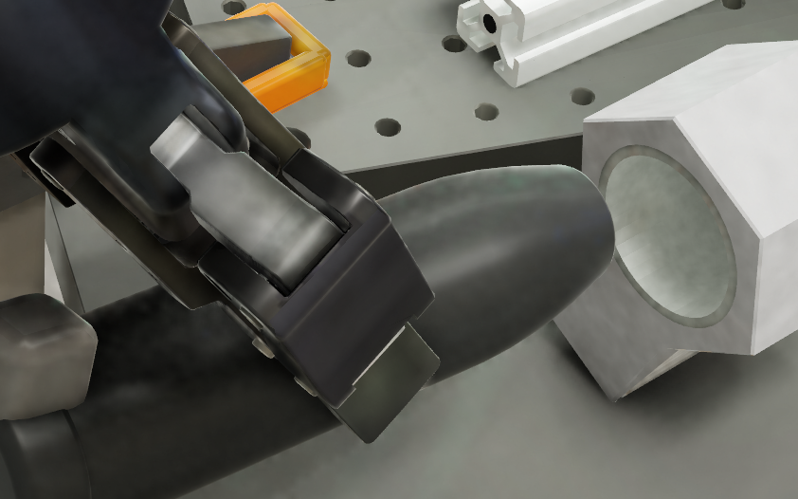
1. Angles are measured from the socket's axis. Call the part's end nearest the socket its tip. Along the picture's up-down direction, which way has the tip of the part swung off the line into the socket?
Downward

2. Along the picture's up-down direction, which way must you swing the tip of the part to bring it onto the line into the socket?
Upward

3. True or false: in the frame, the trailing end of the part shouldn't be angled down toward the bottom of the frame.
False

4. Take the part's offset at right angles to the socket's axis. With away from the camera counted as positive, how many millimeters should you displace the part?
9.1 mm

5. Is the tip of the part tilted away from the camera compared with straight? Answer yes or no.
yes

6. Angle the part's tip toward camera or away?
toward

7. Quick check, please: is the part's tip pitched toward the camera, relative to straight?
No

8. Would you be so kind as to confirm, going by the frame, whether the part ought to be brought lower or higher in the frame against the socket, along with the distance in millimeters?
Lower, 12.2 mm
